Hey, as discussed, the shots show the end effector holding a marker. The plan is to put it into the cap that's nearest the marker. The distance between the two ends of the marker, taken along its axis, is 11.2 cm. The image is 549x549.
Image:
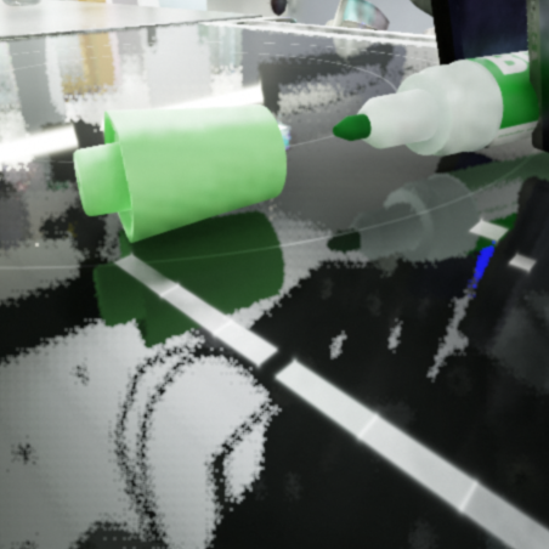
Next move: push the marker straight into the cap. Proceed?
Yes. It's lined up and straight, so slide it straight in.
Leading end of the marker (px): x=334, y=131
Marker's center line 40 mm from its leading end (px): x=498, y=99
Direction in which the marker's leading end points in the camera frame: [-0.89, 0.20, -0.41]
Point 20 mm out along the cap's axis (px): x=364, y=134
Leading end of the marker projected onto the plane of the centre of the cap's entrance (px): x=266, y=142
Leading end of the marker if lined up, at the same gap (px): x=331, y=140
